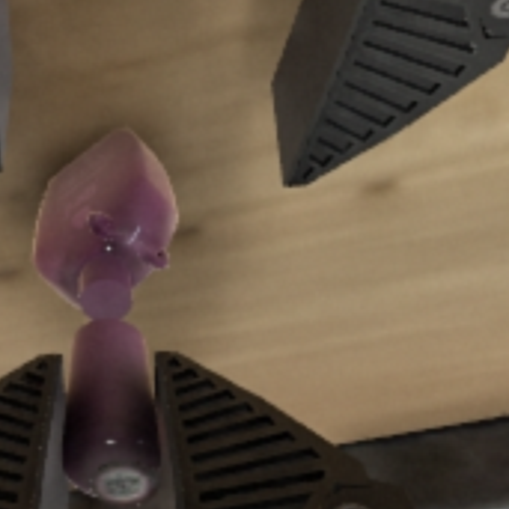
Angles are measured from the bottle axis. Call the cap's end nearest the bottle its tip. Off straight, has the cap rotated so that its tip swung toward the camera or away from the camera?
Toward the camera

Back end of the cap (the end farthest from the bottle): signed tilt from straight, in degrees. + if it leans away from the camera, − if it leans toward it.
3°
